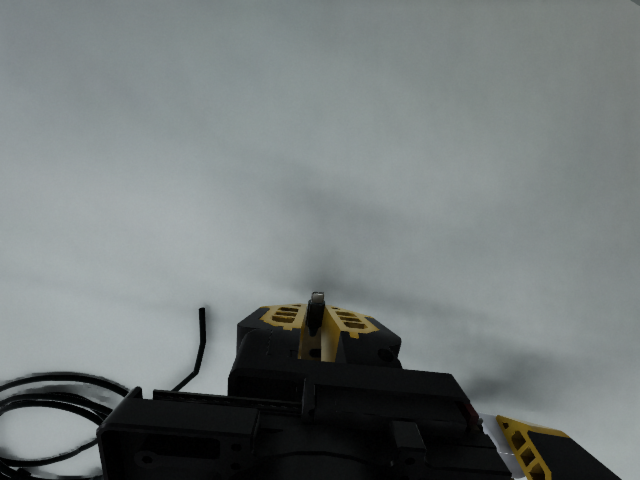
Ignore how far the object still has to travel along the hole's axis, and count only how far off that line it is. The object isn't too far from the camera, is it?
Yes, it is.
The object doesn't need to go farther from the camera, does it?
No, it doesn't.
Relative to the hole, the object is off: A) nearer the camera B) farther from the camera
B
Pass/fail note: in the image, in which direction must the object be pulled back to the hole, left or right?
Right
